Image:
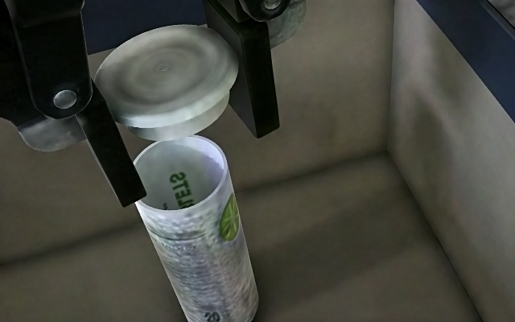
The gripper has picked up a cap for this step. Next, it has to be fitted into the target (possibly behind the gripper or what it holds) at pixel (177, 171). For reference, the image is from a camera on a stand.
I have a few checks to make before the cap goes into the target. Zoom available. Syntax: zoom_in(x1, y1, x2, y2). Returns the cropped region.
zoom_in(70, 20, 340, 290)
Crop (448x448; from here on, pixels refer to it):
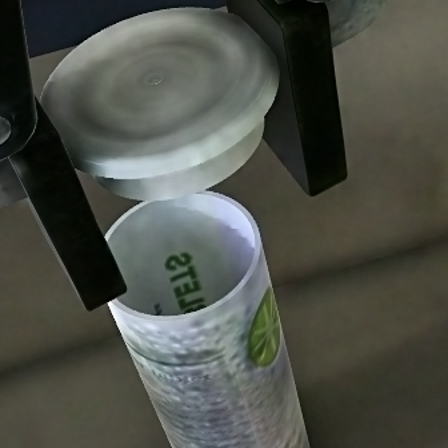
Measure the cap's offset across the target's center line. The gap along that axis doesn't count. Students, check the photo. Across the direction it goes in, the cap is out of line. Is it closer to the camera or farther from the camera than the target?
Closer
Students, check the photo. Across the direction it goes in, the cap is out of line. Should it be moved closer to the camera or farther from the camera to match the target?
Farther
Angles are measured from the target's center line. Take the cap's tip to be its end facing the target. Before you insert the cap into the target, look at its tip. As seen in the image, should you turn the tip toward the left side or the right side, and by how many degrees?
The left side, 2 degrees
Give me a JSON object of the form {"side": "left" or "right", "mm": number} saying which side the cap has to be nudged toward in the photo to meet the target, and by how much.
{"side": "left", "mm": 5.3}
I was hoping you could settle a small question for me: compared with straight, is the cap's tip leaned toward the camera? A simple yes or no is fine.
Yes
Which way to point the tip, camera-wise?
Away from the camera.
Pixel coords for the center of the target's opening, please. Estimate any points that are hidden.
x=178, y=252
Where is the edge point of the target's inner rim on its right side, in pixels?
x=253, y=228
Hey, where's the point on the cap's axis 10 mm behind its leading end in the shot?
x=157, y=83
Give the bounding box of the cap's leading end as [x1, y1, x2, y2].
[87, 76, 264, 200]
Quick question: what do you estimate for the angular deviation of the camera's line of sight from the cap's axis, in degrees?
51°
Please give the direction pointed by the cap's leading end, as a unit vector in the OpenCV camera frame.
[0.17, 0.68, 0.72]
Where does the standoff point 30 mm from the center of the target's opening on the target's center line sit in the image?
x=137, y=132
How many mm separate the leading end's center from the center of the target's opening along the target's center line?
34.5 mm
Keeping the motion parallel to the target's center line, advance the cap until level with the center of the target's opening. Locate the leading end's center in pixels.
x=217, y=275
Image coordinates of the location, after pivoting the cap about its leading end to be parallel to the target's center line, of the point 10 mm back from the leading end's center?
x=160, y=85
